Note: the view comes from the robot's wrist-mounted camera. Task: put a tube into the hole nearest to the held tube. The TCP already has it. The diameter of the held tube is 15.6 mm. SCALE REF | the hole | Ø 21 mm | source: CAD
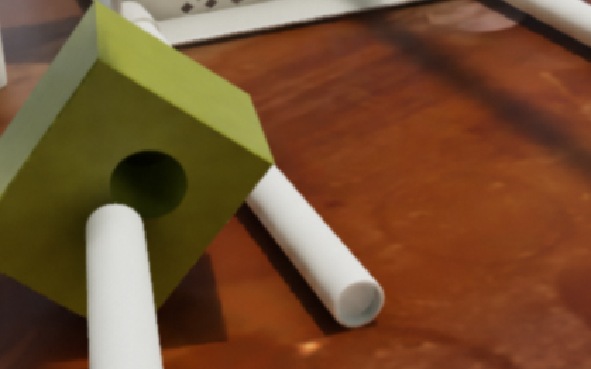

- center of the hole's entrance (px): (148, 185)
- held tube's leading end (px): (114, 229)
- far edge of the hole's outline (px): (151, 218)
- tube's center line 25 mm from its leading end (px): (118, 277)
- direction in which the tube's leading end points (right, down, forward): [-0.02, -0.33, 0.94]
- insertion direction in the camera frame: [-0.01, -0.37, 0.93]
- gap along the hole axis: 0.67 cm
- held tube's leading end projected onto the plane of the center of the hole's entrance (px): (113, 217)

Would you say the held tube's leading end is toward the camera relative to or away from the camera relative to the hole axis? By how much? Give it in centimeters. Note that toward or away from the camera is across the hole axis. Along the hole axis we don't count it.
0.89 cm away

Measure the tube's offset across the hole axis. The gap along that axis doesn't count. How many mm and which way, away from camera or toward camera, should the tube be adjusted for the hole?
8.9 mm toward the camera.

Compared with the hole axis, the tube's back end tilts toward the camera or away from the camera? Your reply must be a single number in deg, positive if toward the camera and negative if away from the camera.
3

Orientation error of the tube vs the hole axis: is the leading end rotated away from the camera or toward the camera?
away

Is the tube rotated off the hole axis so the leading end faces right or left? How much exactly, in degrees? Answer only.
0°

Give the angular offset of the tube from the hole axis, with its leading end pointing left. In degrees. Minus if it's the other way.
0
